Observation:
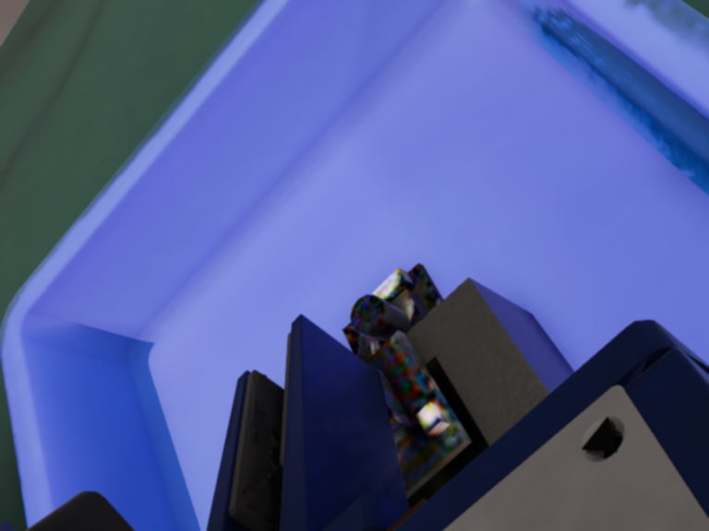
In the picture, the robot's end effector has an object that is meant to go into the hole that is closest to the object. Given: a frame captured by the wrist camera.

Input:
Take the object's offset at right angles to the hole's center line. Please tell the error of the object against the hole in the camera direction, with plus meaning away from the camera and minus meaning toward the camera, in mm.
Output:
+9.7 mm

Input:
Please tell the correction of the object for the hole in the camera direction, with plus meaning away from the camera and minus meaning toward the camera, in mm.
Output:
-9.7 mm

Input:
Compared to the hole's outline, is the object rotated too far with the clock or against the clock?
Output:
against

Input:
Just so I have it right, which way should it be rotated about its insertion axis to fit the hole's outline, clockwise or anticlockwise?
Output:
Clockwise

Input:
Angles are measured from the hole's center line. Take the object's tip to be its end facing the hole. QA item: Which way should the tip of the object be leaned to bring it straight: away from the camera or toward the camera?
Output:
The tip should be leaned 2° away from the camera.

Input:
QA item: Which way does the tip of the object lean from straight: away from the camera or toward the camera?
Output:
The tip leans 2° toward the camera.

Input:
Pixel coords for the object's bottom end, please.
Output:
[386, 429]

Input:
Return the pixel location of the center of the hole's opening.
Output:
[413, 464]

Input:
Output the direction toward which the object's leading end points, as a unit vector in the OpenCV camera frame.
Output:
[0.63, 0.33, 0.70]

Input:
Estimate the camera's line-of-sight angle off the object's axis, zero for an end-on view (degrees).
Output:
39°

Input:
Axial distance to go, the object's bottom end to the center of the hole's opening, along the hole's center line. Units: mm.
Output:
1.4 mm

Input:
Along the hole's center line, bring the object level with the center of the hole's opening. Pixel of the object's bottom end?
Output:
[389, 430]

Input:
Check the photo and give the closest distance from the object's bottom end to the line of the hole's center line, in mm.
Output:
12.1 mm
